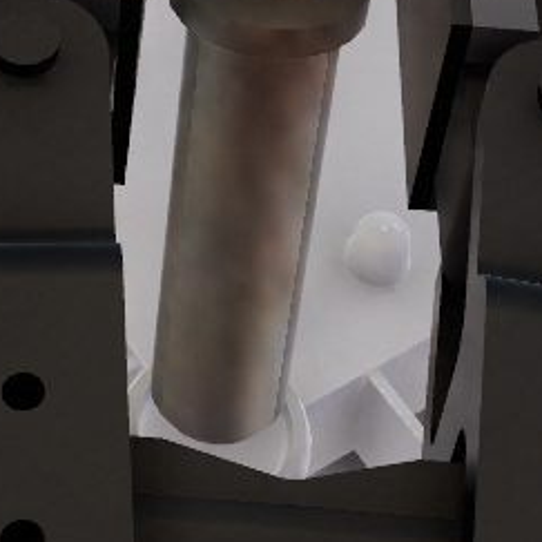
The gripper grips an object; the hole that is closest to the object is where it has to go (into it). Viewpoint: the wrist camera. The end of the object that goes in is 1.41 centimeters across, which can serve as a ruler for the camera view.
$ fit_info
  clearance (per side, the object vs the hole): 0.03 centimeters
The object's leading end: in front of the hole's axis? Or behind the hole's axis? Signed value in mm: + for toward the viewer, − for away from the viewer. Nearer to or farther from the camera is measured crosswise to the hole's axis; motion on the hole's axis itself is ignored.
0
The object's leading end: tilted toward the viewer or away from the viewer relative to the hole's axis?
toward
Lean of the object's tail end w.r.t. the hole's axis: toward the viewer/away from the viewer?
away
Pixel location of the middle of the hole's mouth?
x=215, y=425
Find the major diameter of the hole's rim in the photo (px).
150
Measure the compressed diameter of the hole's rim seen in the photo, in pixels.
133
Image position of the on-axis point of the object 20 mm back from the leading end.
x=243, y=251
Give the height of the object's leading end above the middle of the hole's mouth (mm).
2
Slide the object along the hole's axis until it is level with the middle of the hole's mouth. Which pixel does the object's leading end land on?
x=213, y=421
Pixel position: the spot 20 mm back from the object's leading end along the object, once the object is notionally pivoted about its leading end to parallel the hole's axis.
x=241, y=288
